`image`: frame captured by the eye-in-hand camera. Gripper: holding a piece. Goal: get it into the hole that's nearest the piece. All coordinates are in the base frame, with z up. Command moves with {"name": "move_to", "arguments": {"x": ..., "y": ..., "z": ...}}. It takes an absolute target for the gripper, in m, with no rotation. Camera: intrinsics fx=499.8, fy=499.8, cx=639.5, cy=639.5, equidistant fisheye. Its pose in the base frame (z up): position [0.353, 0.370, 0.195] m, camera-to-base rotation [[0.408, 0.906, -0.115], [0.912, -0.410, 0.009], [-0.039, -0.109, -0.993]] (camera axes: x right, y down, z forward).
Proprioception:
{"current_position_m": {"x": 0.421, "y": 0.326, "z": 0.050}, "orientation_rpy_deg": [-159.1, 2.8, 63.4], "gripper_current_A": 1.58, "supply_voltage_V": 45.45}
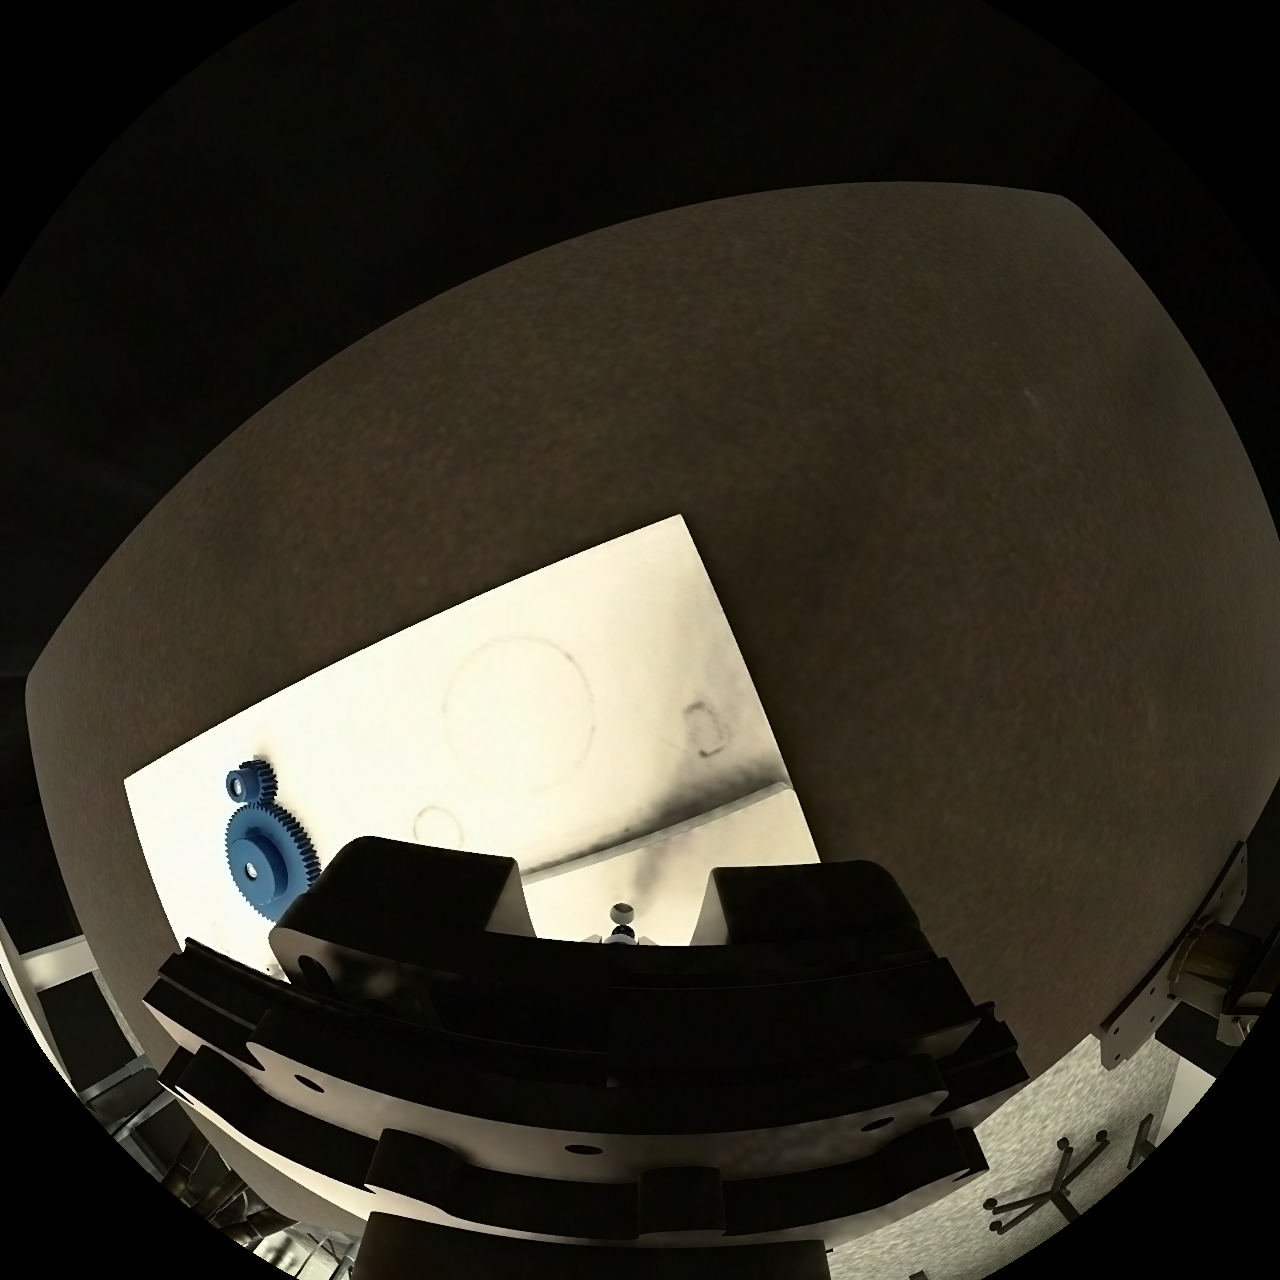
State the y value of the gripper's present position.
0.326
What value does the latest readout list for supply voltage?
45.45 V
